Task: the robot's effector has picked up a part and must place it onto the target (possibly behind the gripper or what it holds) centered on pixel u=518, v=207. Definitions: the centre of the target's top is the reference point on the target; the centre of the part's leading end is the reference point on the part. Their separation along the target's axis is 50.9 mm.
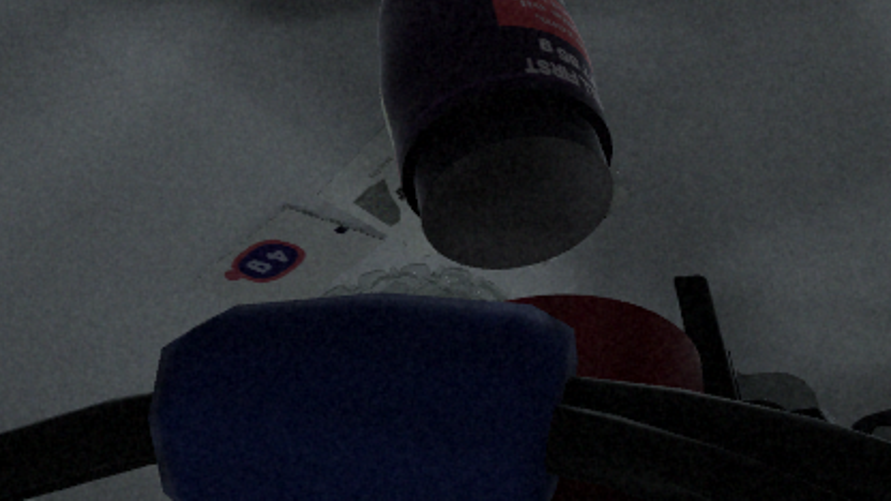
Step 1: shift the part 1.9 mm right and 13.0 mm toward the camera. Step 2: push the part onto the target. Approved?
No. That move goes the wrong way. Swing the part's tail end 10° right, pivoting on its leading end. Move the part 1.9 mm right and 13.0 mm away from the camera. Then slide it straight on.
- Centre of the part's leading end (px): (553, 382)
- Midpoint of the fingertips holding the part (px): (555, 320)
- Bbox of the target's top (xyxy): [421, 136, 613, 269]
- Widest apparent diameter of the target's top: 195 px
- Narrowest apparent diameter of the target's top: 125 px
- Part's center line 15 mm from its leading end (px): (558, 463)
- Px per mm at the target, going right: 4.7
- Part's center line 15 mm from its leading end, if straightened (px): (574, 462)
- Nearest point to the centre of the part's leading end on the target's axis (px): (573, 416)
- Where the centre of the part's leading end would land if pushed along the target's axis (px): (500, 169)
